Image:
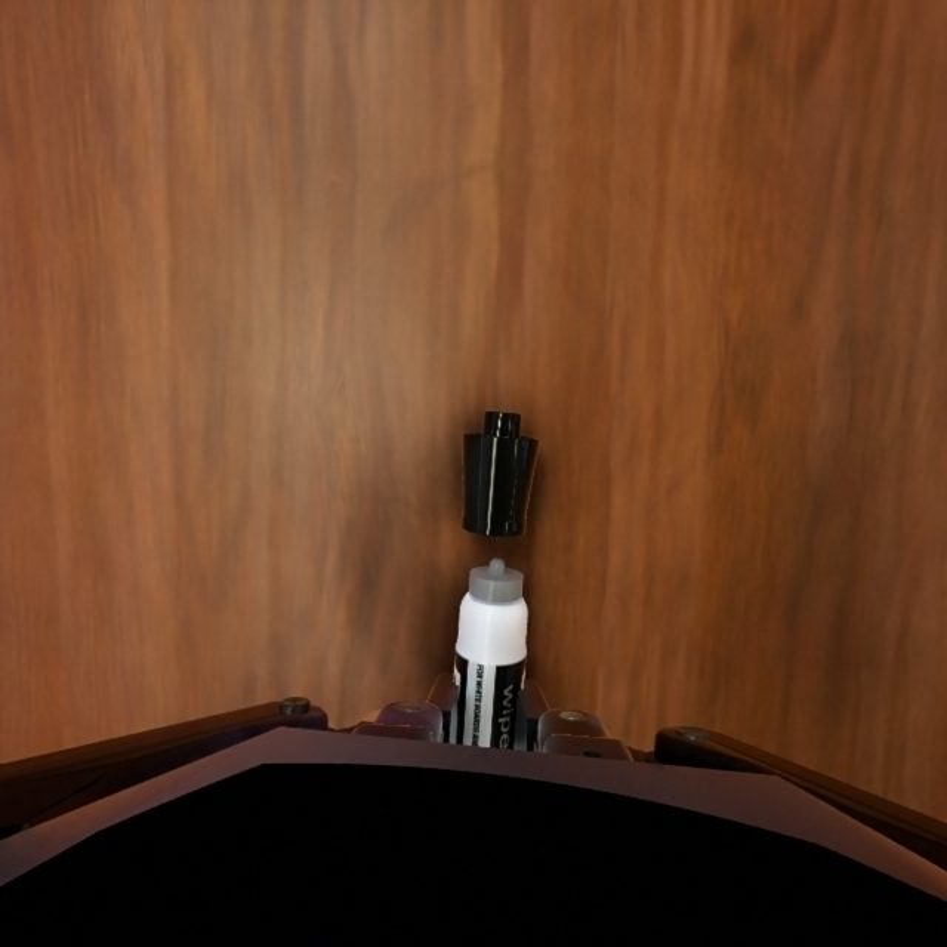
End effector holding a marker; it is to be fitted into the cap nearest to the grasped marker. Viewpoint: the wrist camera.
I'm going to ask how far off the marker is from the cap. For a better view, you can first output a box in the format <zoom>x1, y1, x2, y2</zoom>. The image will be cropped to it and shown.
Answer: <zoom>370, 460, 640, 730</zoom>
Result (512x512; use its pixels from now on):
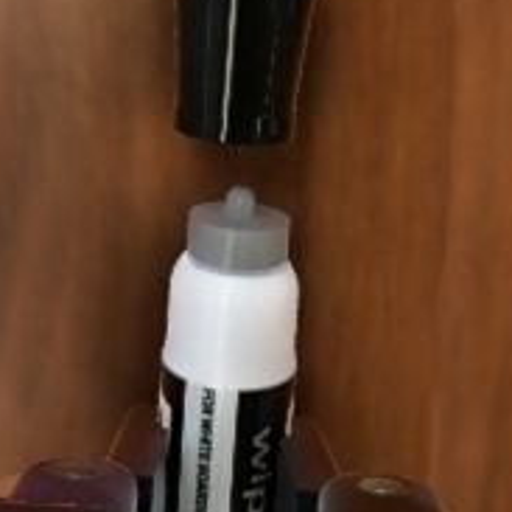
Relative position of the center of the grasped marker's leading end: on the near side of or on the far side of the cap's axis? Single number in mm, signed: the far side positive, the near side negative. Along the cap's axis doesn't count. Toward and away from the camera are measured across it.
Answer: -0.3
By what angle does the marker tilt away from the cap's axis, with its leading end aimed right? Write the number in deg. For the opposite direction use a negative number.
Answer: -1
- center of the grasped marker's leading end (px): [241, 187]
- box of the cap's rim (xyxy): [177, 120, 286, 145]
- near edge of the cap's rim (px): [231, 144]
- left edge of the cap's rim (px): [177, 127]
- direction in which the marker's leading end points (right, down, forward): [0.07, -0.99, -0.10]
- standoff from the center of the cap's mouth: 6.9 mm
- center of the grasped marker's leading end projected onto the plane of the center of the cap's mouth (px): [246, 134]
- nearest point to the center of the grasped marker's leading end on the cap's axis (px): [228, 185]
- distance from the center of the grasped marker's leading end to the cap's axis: 1.8 mm
